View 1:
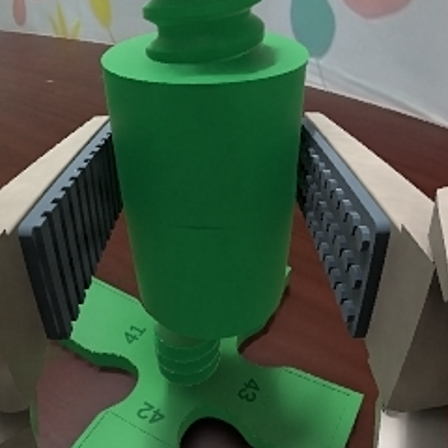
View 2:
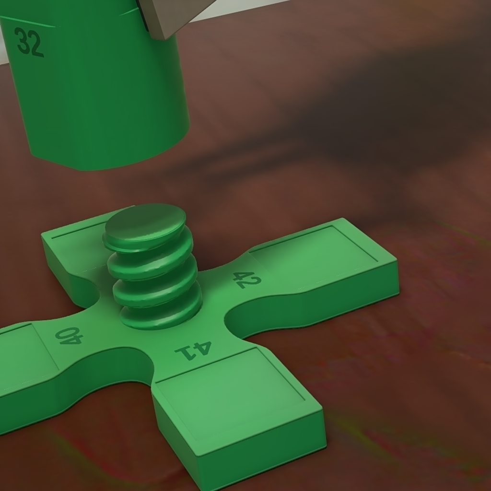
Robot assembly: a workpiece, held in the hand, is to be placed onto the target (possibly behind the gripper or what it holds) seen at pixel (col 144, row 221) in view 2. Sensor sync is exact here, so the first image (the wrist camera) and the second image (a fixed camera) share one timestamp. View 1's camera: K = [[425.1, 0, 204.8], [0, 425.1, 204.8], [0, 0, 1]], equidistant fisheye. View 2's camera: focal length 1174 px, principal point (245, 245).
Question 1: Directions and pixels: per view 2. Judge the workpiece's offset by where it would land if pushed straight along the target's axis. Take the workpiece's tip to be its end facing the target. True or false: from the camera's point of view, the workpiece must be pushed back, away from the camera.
False
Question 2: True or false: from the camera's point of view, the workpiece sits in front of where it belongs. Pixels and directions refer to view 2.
False
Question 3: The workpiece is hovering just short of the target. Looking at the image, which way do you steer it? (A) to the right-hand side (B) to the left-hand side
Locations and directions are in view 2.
A
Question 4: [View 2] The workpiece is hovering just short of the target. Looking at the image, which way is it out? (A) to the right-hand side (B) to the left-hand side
B
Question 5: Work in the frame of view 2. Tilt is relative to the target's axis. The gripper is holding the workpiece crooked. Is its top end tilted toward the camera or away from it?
toward
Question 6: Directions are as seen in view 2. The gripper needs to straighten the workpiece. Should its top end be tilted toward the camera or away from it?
away
